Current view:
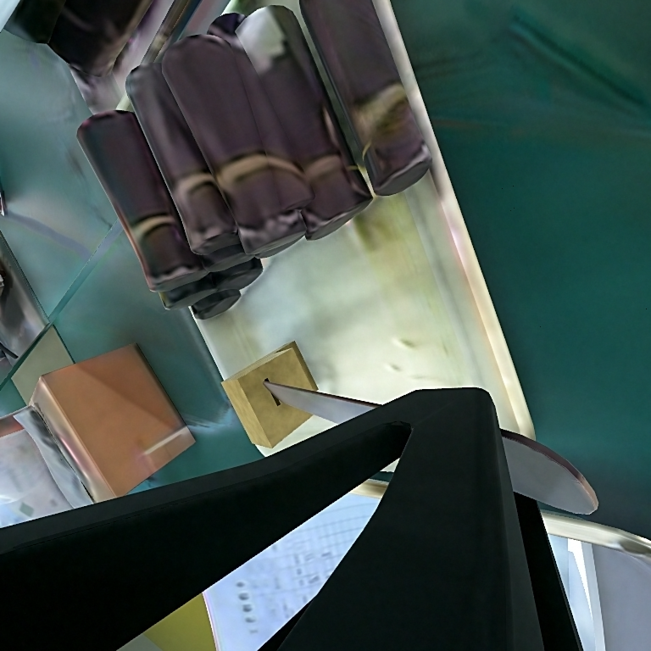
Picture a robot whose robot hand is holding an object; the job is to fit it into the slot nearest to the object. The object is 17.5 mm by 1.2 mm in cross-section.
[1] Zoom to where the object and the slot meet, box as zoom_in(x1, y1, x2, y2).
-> zoom_in(220, 350, 340, 470)
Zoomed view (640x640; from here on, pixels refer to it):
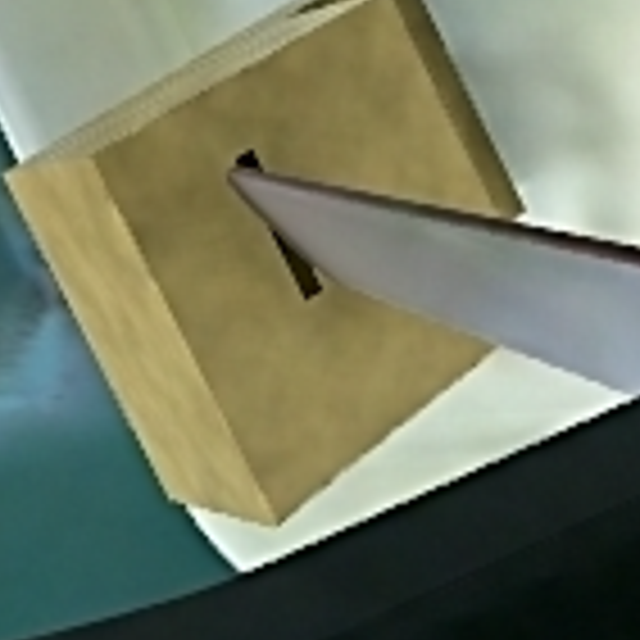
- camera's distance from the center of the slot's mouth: 18.5 cm
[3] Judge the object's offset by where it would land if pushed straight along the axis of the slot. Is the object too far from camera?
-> No
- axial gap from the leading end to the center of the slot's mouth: 8.3 mm
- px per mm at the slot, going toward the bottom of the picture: 8.8
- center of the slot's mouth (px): (279, 225)
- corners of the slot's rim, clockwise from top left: (234, 158), (252, 148), (322, 290), (306, 301)
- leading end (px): (269, 220)
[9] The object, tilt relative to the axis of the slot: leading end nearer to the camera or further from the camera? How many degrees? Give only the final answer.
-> further, 10.4 degrees
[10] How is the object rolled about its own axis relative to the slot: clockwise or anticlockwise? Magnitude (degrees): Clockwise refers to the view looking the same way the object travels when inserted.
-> anticlockwise, 18.1 degrees
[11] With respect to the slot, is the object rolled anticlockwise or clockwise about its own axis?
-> anticlockwise
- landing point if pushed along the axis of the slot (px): (237, 222)
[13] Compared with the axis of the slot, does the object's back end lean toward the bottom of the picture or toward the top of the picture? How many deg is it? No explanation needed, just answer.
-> down, 5.9 degrees
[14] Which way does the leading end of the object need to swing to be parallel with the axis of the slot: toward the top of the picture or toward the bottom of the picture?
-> down
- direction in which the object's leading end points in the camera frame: [-0.44, 0.12, 0.89]
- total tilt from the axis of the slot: 11.9 degrees
